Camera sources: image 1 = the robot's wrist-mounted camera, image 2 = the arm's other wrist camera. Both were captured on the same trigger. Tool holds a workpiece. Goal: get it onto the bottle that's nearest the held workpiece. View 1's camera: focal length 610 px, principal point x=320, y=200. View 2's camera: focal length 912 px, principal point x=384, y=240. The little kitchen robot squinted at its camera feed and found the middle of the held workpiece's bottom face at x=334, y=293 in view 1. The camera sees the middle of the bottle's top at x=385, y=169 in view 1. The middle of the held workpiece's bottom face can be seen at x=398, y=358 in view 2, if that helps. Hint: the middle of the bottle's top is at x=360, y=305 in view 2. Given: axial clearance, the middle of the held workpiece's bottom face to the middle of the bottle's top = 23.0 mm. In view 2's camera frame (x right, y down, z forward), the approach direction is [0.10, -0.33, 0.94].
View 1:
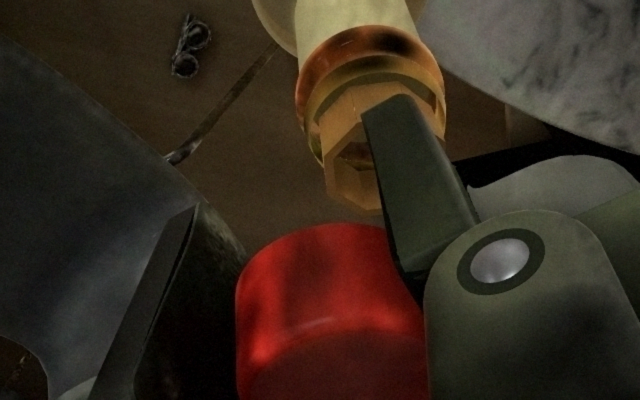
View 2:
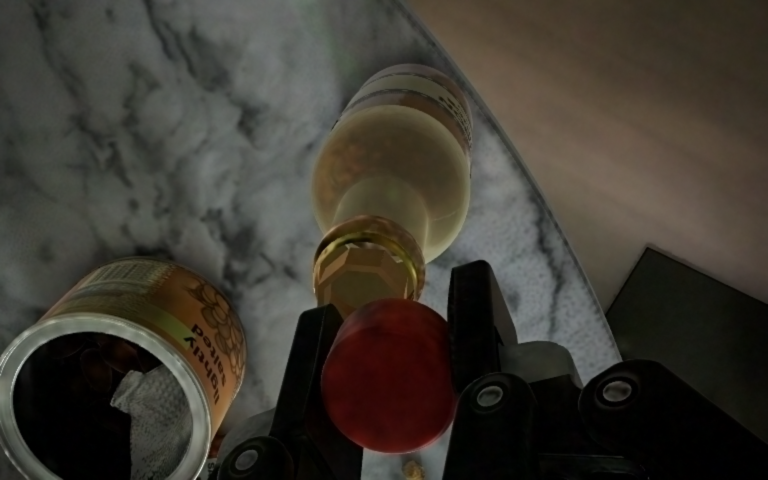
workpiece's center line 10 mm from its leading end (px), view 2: x=391, y=383
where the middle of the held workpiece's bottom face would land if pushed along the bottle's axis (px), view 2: x=407, y=308
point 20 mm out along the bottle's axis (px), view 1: x=409, y=265
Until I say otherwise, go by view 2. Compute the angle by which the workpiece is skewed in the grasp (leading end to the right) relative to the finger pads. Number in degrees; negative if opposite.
-2
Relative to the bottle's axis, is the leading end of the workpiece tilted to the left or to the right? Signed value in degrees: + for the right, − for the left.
2
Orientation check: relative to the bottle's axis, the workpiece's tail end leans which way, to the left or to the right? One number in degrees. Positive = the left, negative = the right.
2
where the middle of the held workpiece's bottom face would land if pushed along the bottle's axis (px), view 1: x=320, y=178
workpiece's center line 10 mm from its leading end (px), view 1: x=346, y=362
